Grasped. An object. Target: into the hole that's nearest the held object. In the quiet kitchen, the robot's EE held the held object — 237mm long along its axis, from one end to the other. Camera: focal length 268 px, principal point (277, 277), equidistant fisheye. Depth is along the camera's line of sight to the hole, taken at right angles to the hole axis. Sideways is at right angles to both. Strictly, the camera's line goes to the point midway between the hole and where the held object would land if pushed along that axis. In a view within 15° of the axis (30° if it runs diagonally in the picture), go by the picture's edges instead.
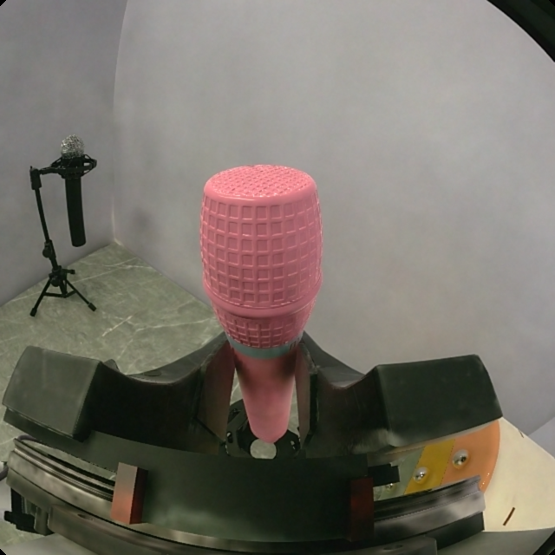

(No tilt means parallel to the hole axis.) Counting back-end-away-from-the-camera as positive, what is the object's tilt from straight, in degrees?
-7 degrees
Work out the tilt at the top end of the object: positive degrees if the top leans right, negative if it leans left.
-10°
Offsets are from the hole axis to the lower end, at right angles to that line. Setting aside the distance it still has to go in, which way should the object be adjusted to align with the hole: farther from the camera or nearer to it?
Nearer
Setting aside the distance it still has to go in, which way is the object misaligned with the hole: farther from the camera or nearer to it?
Farther
